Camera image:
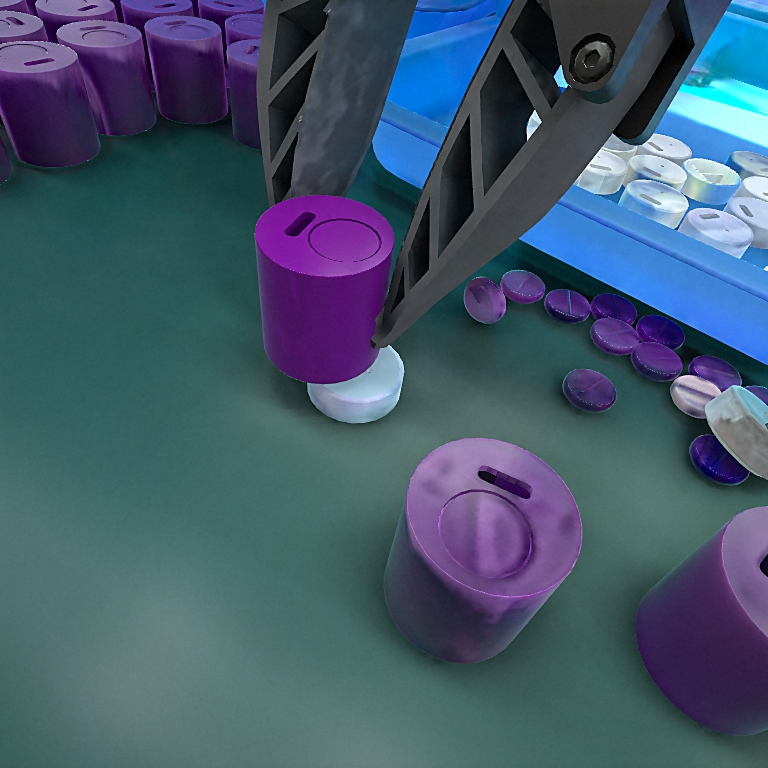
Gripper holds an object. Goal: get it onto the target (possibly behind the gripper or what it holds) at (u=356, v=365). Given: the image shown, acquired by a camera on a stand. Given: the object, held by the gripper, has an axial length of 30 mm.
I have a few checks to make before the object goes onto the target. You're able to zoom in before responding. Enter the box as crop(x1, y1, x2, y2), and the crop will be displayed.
crop(260, 160, 540, 440)
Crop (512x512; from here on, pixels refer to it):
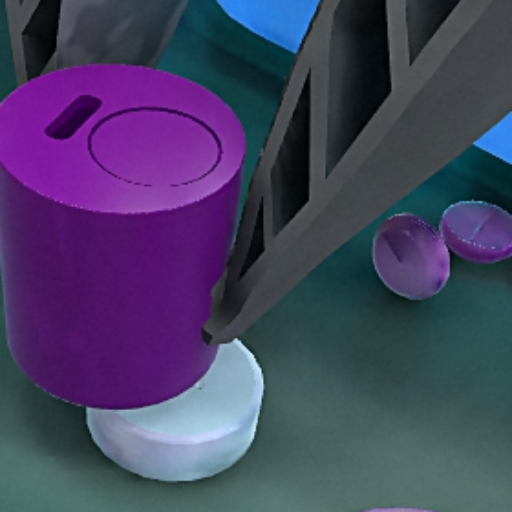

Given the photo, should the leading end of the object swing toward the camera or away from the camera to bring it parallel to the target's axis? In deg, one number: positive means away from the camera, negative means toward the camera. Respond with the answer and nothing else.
-1

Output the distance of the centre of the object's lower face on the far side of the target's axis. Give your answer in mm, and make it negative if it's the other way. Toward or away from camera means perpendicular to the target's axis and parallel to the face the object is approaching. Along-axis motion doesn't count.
4.0

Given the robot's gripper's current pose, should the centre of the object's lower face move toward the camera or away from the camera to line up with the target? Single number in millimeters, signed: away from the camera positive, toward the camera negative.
-4.0

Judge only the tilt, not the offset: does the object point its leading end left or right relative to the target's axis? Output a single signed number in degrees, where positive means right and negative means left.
1

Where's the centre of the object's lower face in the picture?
(114, 331)

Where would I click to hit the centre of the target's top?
(176, 375)

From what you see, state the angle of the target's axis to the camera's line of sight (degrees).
44°

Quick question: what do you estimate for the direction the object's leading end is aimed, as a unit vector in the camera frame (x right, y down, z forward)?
[-0.10, 0.65, 0.75]

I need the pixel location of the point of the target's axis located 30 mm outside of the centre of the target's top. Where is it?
(198, 183)

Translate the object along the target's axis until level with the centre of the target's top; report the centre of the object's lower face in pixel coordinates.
(113, 348)

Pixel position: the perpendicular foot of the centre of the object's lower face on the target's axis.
(178, 358)
